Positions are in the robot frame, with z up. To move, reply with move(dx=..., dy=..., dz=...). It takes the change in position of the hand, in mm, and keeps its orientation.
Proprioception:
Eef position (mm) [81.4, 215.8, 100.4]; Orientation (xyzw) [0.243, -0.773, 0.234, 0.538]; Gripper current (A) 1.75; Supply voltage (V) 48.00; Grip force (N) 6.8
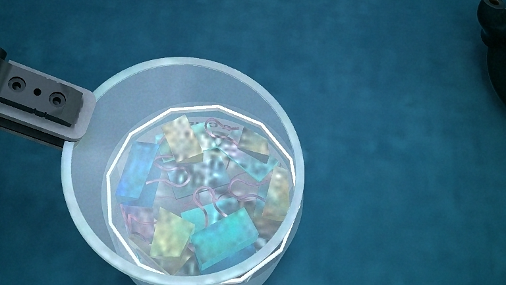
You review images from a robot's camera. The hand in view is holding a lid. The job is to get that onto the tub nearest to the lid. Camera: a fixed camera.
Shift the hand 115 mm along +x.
move(dx=115.0, dy=0.0, dz=0.0)
